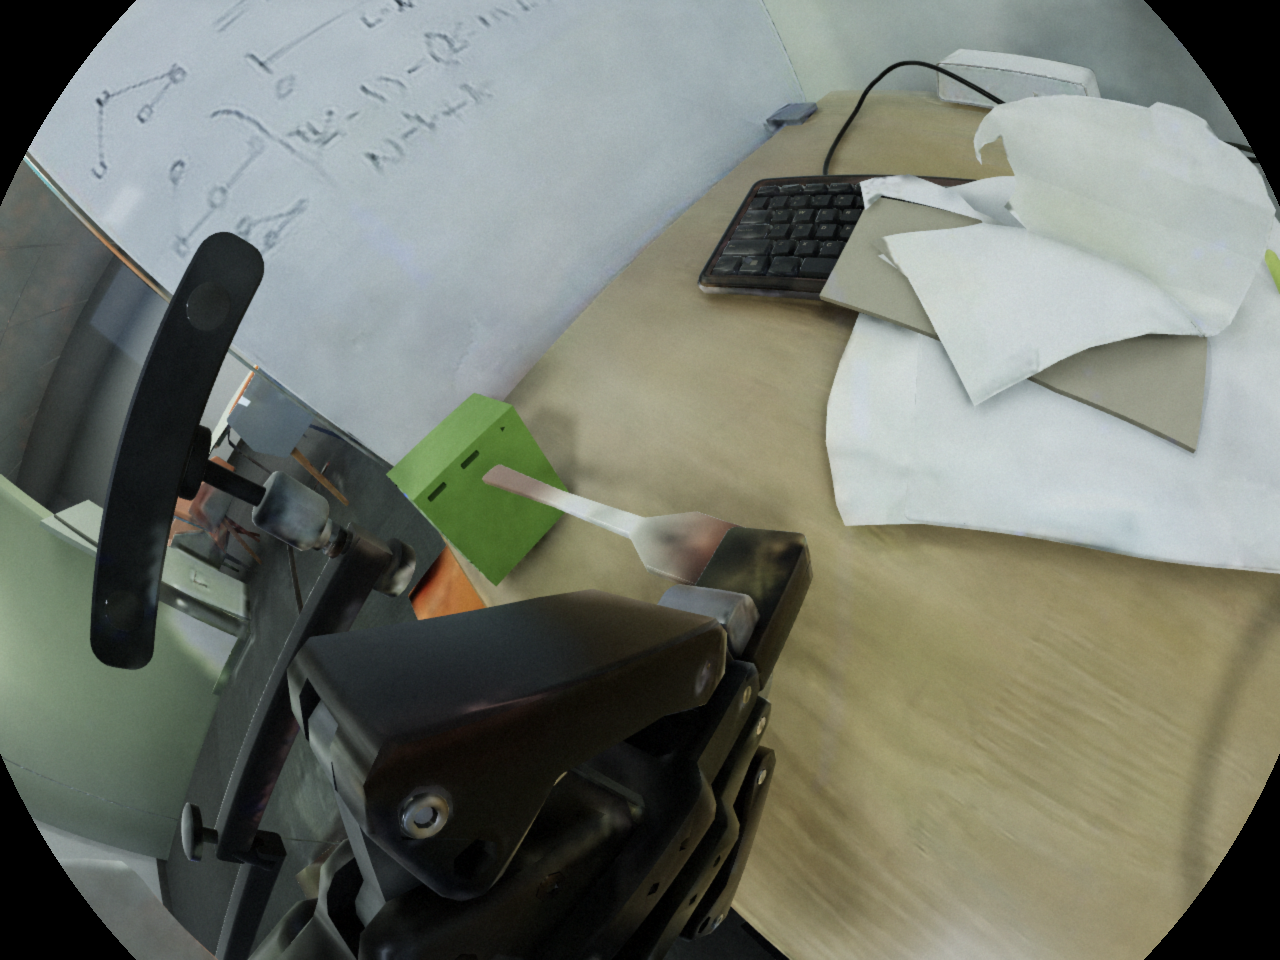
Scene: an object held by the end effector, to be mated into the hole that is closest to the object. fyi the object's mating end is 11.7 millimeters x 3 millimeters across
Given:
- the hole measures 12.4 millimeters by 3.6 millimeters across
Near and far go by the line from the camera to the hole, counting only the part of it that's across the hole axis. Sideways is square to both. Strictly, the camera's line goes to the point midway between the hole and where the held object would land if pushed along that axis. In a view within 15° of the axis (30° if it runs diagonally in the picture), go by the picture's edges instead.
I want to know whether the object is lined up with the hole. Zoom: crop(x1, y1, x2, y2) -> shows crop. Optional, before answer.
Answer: crop(410, 410, 540, 540)
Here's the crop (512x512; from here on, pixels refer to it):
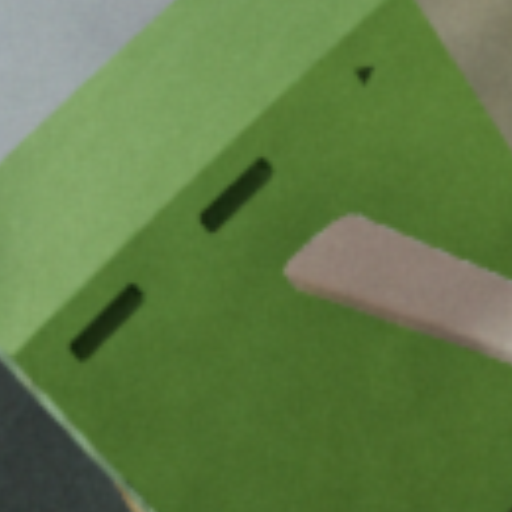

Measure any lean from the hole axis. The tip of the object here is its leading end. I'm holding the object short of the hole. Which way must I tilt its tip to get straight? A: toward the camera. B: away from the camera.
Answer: A

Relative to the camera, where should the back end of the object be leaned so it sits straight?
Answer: Away from the camera

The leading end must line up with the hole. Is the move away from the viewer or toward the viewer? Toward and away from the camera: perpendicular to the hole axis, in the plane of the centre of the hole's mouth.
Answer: Away

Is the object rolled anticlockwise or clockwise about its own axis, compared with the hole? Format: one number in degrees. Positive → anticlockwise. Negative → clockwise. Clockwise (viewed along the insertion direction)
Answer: -5

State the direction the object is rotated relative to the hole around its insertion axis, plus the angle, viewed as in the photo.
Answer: clockwise, 5°

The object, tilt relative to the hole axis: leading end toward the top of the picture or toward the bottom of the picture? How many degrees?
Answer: Down, 4°

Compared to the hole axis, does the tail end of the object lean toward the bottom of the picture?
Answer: No
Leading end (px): (316, 247)
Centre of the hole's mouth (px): (236, 195)
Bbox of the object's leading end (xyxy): [277, 210, 355, 285]
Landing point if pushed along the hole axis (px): (216, 189)
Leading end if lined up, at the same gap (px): (339, 254)
